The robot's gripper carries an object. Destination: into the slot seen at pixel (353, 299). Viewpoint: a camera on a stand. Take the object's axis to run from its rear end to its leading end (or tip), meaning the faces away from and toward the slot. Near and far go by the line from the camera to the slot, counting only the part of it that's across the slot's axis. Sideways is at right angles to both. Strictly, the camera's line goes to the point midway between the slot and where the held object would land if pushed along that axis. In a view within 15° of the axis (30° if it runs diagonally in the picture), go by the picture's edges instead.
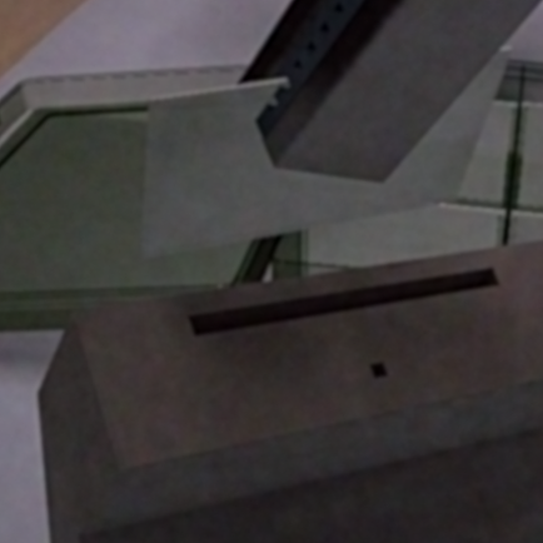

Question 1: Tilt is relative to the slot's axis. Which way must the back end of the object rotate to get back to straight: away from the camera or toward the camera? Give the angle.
Toward the camera, 2°

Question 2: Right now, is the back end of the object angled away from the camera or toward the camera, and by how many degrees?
Away from the camera, 2 degrees

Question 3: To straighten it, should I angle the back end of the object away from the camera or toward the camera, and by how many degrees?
Toward the camera, 2 degrees

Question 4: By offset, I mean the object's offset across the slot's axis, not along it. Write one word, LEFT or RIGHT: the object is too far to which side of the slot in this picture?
LEFT

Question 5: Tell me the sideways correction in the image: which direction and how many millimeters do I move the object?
Right, 15.1 mm

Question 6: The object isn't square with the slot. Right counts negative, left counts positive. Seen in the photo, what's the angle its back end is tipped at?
13°

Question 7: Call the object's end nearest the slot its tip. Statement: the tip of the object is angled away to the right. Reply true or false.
true

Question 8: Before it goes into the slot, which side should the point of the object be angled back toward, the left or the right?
It should be angled back toward the left.

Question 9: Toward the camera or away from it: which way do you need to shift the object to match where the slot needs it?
Toward
